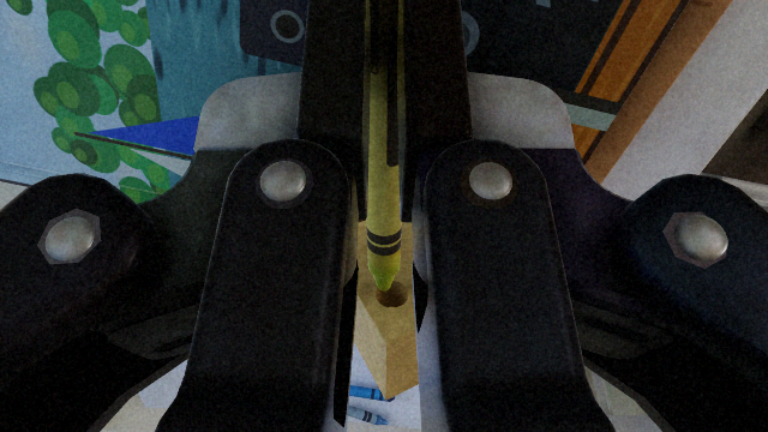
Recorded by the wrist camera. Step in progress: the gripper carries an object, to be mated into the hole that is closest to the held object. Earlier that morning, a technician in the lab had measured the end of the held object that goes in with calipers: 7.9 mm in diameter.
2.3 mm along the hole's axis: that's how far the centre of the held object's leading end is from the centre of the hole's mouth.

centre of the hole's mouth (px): (392, 294)
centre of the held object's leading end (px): (383, 288)
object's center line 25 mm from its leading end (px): (384, 220)
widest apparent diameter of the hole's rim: 33 px
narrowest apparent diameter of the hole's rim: 27 px
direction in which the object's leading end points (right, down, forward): [0.00, 0.71, 0.70]
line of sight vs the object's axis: 37°
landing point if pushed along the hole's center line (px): (383, 293)
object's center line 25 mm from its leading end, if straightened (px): (384, 219)

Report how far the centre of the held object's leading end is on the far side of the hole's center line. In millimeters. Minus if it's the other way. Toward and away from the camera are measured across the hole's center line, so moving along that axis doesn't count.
+0.1
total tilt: 1°
